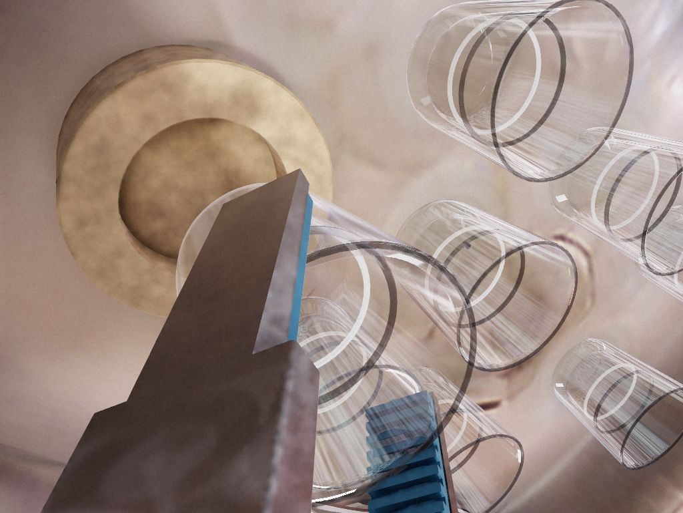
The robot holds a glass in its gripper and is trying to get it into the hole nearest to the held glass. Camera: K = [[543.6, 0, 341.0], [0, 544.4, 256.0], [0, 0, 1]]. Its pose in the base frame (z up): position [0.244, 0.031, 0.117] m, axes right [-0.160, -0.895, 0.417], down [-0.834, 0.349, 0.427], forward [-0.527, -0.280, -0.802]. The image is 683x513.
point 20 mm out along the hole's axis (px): [225, 228]
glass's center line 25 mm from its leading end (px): [290, 302]
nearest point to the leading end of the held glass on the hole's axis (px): [230, 235]
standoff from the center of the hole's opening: 24.6 mm

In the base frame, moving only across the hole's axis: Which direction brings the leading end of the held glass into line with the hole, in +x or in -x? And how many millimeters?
11.6 mm +x

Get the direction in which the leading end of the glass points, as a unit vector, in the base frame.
[-0.08, -0.02, -1.00]

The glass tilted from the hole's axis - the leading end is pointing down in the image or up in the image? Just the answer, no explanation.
down

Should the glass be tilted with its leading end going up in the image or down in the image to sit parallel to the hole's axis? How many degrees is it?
4.0° up
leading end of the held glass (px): [263, 263]
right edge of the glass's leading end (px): [340, 248]
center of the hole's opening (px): [209, 203]

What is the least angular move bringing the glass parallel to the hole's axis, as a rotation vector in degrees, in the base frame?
[1, -4, 0]
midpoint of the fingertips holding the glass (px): [344, 317]

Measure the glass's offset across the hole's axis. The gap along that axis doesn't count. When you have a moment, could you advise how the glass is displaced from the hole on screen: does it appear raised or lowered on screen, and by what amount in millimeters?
Lowered, 10.3 mm

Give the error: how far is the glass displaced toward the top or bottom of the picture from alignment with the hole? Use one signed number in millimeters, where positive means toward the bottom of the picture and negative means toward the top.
+10.3 mm
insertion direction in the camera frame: [-0.42, -0.43, 0.80]
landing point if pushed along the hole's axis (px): [239, 229]
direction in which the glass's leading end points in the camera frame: [-0.39, -0.37, 0.85]

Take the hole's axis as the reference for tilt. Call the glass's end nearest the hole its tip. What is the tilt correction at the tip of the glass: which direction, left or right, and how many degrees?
Left, 1.9°

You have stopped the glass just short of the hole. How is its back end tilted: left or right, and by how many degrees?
Left, 1.9°

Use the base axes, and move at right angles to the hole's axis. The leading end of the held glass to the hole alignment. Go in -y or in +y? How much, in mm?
6.4 mm +y
